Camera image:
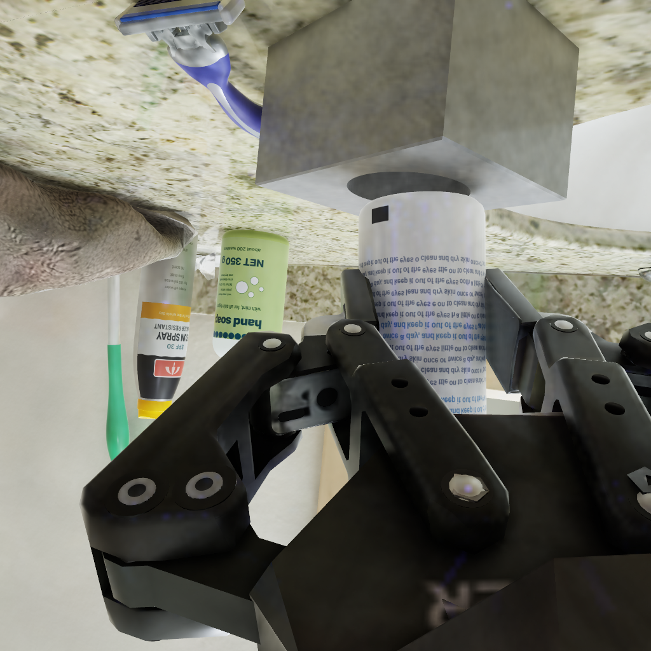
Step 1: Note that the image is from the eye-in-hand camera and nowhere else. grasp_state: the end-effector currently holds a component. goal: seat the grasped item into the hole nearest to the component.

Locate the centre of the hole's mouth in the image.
[407, 190]
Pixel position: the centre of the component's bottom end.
[420, 205]
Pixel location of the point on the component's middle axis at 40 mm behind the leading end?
[420, 337]
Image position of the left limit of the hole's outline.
[347, 187]
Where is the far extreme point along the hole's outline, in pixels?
[406, 205]
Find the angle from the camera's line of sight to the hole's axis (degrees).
75 degrees
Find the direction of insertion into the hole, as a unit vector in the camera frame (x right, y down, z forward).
[0.09, -1.00, 0.02]
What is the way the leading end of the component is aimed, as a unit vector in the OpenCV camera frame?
[0.01, -1.00, 0.04]
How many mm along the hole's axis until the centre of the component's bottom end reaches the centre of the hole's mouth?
5.7 mm
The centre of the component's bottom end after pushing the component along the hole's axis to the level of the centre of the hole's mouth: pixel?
[422, 186]
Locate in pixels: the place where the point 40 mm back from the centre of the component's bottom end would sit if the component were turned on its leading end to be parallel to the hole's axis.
[408, 336]
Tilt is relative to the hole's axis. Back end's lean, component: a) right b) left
a
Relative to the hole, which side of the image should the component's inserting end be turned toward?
Right
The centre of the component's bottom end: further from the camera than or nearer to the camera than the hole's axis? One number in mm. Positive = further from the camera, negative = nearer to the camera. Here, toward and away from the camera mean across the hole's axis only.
-5.5
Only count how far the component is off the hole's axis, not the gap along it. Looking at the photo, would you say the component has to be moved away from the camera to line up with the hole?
Yes
